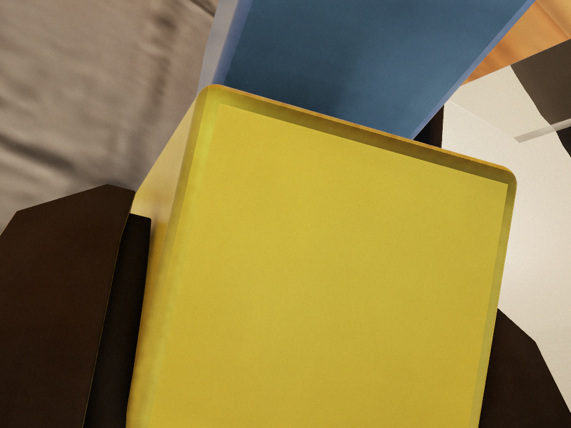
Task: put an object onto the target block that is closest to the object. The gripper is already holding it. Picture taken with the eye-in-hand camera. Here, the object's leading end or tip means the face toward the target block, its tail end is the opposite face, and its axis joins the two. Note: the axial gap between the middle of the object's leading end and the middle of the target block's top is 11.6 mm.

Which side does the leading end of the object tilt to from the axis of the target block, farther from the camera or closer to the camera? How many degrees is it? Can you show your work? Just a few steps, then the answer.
If it were straight, the object would be seen about 61° from end-on
It's seen about 78° from end-on
Its tail end leans 78 - 61 = 17° farther from the camera, so its leading end points closer to the camera
Answer: Closer, 17°
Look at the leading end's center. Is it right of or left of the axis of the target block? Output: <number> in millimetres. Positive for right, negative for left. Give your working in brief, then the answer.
Leading end at [271, 180], target block at [321, 106]
Gap along the axis ≈ 11.6 mm
Pushed straight on, it lands at [281, 101]
Its miss has a component of 40.4 px left
Scale that way ≈ 7.91 px/mm
Offset = 40.4 / 7.91 = 5.1 mm
Answer: -5.1
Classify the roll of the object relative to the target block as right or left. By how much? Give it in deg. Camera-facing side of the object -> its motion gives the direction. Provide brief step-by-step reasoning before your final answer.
Across its leading end, its midline runs from [157, 151] to [376, 208]
Matched to the target block, that would run from [157, 152] to [378, 207]
So it's rolled about 3° right
Answer: Right, 3°
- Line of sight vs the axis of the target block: 54°
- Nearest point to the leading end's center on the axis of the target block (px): [313, 186]
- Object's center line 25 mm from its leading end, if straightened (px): [243, 386]
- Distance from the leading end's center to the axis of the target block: 5.1 mm
